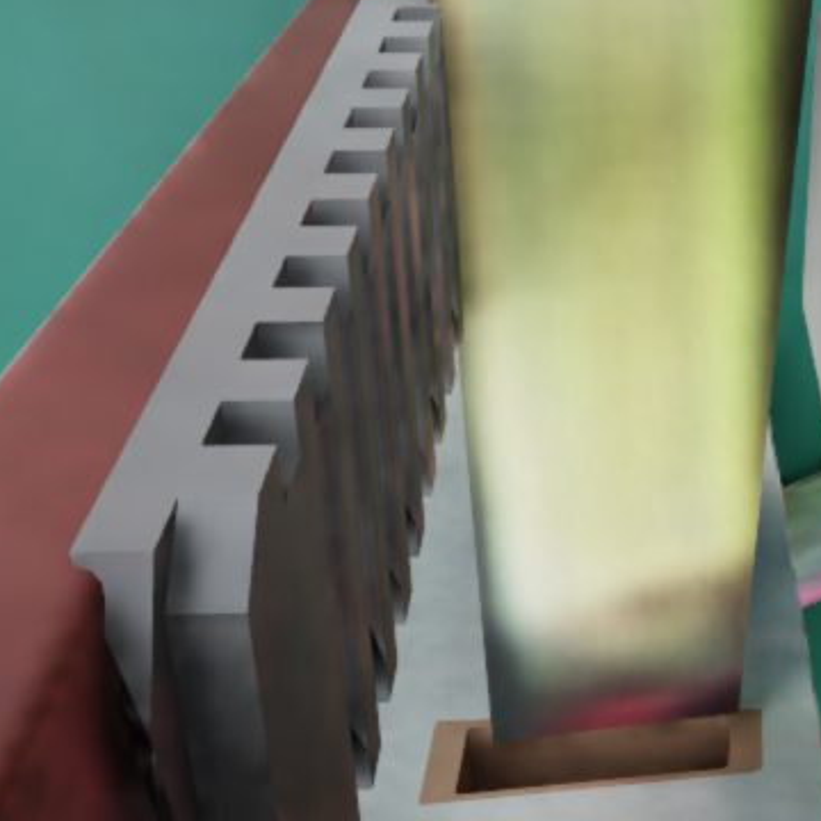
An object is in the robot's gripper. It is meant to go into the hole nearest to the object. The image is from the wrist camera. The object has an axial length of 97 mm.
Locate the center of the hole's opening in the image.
(597, 754)

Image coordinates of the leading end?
(619, 708)

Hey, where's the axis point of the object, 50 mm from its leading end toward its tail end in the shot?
(615, 141)

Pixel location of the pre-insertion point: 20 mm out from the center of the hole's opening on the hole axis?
(593, 545)

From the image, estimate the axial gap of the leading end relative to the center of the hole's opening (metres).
0.001 m

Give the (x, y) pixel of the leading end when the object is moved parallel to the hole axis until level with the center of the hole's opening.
(619, 722)

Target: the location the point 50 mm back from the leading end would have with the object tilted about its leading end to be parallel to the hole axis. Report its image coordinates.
(615, 97)

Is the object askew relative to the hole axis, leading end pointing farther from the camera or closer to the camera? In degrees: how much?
farther, 6 degrees

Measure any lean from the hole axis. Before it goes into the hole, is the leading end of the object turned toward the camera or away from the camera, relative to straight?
away

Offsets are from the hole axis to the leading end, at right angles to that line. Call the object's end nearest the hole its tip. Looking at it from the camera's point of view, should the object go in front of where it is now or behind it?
front

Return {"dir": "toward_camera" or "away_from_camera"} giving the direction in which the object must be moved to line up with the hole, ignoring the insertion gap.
{"dir": "toward_camera"}

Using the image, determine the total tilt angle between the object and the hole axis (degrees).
6 degrees
